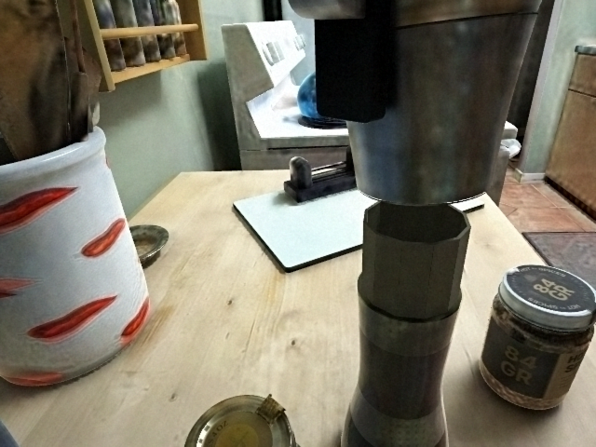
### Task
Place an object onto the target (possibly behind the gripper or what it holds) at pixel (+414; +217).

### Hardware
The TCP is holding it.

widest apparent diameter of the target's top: 107 px
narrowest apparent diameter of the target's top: 47 px
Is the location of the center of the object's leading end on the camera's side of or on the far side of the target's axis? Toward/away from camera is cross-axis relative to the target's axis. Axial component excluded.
camera's side
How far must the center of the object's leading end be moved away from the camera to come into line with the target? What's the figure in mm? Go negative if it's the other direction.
6
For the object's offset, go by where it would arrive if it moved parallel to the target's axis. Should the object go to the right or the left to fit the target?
It should go to the left.
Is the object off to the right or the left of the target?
It's off to the right.
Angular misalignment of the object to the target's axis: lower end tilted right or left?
right
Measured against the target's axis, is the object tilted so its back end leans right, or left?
left
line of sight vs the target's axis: 63°
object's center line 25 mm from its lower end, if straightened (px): (427, 115)
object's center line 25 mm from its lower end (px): (422, 114)
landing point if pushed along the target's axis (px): (416, 224)
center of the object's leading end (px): (420, 182)
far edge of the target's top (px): (417, 196)
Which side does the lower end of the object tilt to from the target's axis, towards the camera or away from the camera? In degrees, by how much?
towards, 4°
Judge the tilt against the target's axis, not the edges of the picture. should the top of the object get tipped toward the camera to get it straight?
yes
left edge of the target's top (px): (363, 213)
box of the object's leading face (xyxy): [356, 164, 491, 206]
